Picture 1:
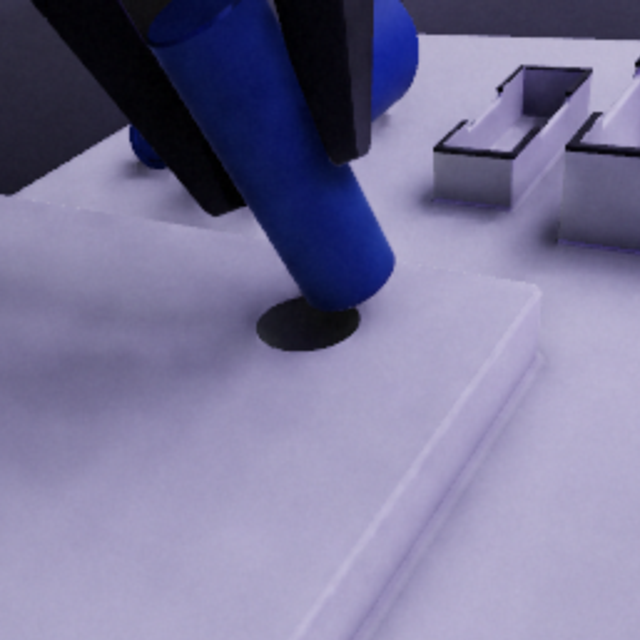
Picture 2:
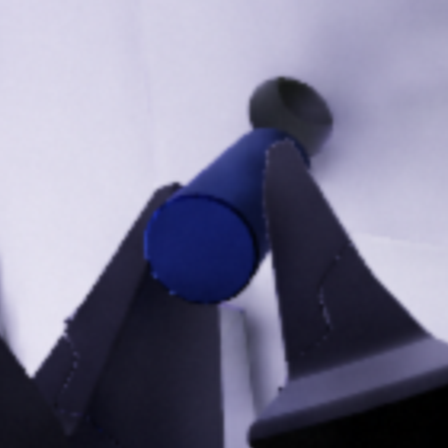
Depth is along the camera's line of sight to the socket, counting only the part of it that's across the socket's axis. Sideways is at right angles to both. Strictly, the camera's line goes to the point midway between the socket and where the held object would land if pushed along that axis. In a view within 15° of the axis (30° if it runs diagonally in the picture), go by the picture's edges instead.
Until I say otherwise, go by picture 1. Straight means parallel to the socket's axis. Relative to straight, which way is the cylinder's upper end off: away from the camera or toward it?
Its upper end is off toward the camera.

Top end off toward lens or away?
toward

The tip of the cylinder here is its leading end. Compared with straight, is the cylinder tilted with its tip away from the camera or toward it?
It's tilted with its tip away from the camera.

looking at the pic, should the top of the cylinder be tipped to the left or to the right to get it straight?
right

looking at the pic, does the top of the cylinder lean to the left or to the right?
left

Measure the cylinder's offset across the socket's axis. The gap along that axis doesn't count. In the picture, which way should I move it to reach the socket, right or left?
left

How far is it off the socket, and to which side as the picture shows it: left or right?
7.6 mm to the right

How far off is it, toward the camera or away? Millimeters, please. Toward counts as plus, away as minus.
-6.2 mm

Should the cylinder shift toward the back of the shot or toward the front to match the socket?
Toward the front
